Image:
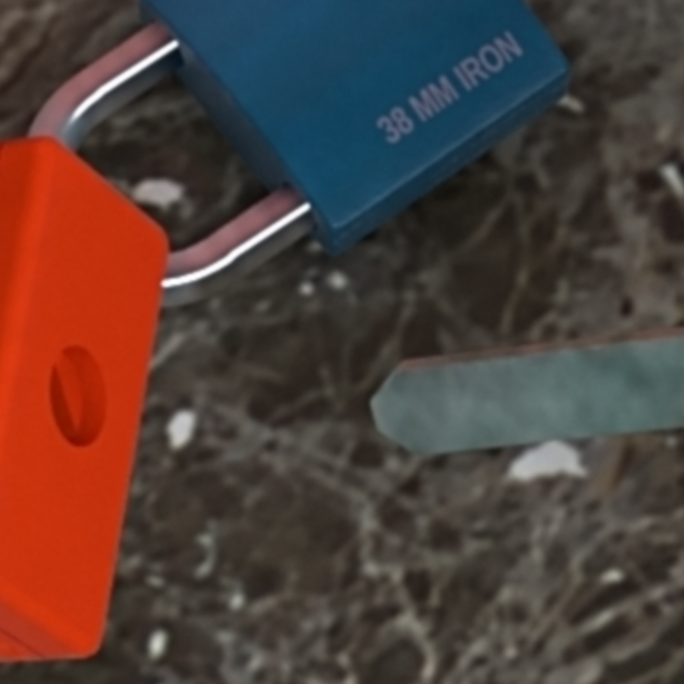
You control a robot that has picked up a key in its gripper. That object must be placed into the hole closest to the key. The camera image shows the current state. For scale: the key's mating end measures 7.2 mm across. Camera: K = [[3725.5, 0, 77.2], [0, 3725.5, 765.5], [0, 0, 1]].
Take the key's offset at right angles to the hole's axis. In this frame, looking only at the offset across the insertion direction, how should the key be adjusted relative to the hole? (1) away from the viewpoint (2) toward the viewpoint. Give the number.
1
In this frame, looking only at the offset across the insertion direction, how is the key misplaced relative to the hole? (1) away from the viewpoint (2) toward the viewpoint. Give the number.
2
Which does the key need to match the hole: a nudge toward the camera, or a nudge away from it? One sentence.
It needs a nudge away from the camera.
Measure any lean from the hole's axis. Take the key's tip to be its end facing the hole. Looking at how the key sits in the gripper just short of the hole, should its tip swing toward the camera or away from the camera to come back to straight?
Its tip should swing 3° away from the camera.
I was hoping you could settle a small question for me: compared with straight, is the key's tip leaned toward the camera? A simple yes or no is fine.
Yes
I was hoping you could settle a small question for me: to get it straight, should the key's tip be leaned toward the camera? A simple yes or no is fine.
No
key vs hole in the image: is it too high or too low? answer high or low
low
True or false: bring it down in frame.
False
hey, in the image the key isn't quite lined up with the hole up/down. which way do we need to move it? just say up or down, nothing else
up
